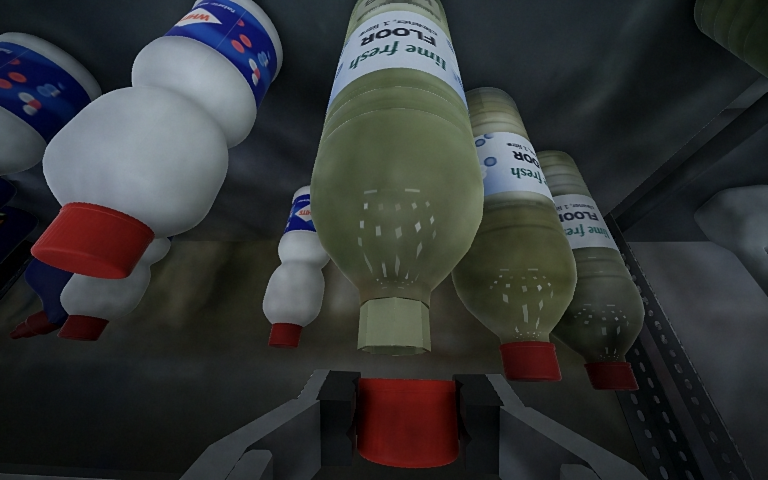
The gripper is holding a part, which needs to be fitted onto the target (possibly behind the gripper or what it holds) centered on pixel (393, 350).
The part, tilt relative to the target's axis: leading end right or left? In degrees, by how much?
0°

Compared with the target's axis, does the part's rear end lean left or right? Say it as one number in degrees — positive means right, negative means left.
0

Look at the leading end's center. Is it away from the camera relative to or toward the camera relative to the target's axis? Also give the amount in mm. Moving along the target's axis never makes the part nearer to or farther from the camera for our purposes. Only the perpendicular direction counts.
Unclear from this view: somewhere between 8 mm toward and 2 mm away. A closer look or another angle would help.

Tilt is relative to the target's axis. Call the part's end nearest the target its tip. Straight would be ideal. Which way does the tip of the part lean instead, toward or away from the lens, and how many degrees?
Toward the lens, 3°

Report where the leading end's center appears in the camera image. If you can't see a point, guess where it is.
(406, 379)

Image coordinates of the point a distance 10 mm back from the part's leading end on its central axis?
(406, 416)

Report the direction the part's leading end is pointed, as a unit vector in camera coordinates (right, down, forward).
[0.02, -0.88, 0.47]

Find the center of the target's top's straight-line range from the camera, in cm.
9.7 cm

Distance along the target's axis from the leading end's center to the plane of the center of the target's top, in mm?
9 mm

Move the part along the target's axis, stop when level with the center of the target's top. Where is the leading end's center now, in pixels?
(405, 350)

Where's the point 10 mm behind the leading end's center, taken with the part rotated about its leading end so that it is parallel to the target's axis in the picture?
(406, 416)

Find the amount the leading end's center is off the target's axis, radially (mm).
5
